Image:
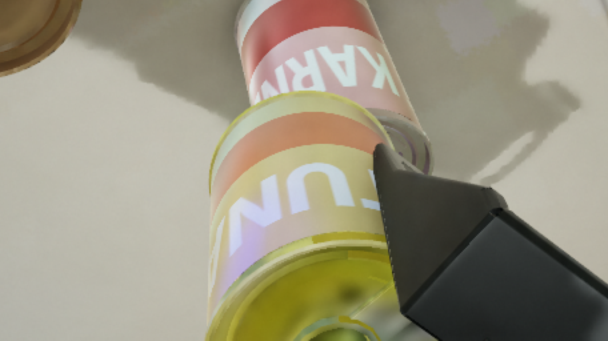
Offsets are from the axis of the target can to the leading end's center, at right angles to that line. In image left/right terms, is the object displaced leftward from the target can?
Yes

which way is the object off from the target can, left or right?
left

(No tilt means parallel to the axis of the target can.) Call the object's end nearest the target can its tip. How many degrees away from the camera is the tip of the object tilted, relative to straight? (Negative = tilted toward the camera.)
21°

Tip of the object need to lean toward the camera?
Yes

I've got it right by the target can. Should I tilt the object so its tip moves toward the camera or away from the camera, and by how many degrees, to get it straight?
Tip toward the camera, 21°

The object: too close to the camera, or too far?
Too close

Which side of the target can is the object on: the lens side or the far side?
the lens side
